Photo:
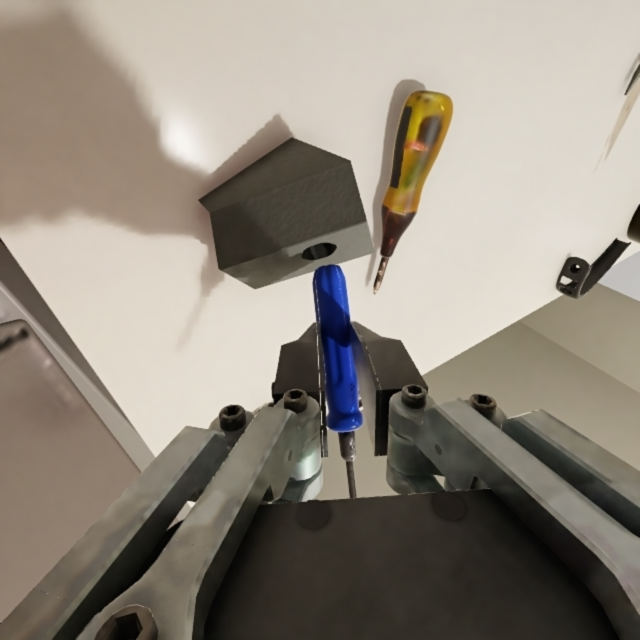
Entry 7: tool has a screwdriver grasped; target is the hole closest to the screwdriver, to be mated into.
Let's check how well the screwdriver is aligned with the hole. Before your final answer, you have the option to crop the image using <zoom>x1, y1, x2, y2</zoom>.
<zoom>220, 240, 430, 450</zoom>
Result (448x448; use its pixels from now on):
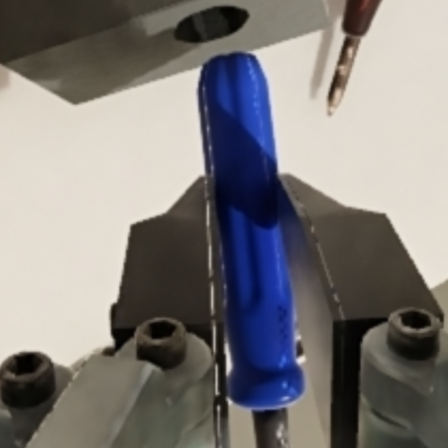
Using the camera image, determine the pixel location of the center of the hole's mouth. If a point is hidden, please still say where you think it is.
(210, 25)
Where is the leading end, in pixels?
(229, 56)
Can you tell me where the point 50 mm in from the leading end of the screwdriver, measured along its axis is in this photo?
(257, 311)
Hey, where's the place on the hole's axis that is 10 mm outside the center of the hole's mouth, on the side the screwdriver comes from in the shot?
(221, 70)
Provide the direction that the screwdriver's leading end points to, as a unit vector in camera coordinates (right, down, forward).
[-0.11, -0.99, 0.10]
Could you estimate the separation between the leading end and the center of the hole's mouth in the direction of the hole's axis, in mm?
8.5 mm
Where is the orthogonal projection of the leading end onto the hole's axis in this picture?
(219, 63)
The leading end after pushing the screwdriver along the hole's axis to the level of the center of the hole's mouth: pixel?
(220, 18)
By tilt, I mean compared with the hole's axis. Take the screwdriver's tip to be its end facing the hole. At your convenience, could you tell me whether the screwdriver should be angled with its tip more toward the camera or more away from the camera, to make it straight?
Away
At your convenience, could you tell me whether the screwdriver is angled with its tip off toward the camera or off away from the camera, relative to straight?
Toward
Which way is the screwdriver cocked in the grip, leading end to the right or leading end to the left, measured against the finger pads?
left
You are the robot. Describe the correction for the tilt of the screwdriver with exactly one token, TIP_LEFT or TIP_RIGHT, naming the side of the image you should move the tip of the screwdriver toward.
TIP_LEFT
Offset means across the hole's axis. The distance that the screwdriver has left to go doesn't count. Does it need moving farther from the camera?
Yes.
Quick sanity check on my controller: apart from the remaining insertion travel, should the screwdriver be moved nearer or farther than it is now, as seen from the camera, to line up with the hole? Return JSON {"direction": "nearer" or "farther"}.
{"direction": "farther"}
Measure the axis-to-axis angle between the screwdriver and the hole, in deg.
9°
